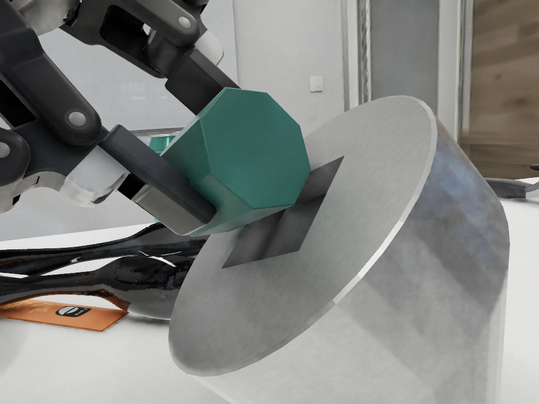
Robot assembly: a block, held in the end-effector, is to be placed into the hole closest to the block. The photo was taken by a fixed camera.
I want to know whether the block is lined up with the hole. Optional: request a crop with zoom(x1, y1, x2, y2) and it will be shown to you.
zoom(130, 90, 380, 340)
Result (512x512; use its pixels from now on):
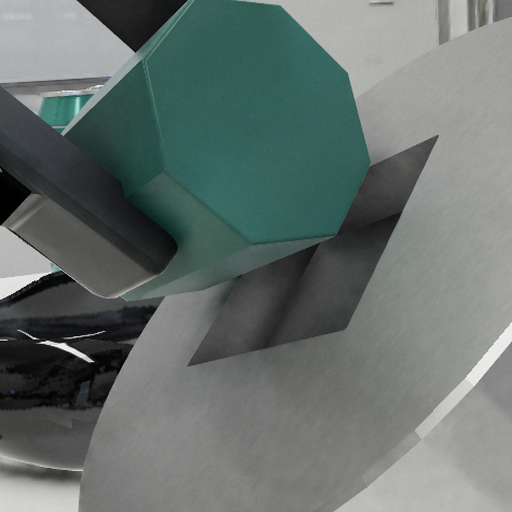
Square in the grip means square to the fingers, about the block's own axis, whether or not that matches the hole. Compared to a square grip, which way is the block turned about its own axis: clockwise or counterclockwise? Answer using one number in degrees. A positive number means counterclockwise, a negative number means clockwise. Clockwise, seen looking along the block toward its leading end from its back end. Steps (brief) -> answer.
Across its leading end, its midline runs from (258, 273) to (300, 194)
Square in the fingers, that would run from (257, 273) to (301, 193)
So it's rolled about 1° counterclockwise
Final answer: 1
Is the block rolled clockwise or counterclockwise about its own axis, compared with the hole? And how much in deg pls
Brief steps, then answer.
Across its leading end, its midline runs from (258, 273) to (300, 194)
Matched to the hole, that would run from (257, 273) to (300, 194)
So it's rolled about 1° counterclockwise
Final answer: 1° counterclockwise
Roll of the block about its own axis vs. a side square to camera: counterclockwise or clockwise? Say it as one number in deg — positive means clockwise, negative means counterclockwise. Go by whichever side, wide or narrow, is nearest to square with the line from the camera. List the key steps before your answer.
Across its leading end, its midline runs from (258, 273) to (300, 194)
Square to the camera, that would run from (244, 272) to (315, 191)
So it's rolled about 35° counterclockwise
Final answer: -35
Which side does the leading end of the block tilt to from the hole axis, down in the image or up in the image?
Up
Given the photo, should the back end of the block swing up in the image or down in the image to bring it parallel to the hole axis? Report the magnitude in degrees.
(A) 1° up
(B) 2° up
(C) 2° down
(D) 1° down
B
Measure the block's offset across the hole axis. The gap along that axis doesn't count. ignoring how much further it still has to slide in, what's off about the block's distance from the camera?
it's too far
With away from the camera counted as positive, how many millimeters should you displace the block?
-11.1 mm
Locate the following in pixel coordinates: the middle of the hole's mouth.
(307, 255)
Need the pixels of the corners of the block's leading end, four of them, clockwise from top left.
(240, 224), (375, 156), (333, 242), (198, 297)
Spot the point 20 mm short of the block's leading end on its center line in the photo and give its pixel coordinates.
(194, 157)
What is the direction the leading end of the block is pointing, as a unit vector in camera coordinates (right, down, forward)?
[0.71, 0.62, 0.32]
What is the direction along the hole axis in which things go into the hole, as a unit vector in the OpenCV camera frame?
[0.69, 0.65, 0.32]
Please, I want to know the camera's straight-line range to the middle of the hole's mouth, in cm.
12.7 cm
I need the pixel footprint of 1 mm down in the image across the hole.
6.1
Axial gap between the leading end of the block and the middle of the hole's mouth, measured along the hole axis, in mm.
2.5 mm
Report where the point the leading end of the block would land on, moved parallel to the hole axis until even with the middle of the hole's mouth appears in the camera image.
(289, 241)
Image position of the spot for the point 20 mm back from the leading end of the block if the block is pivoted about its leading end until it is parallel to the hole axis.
(197, 154)
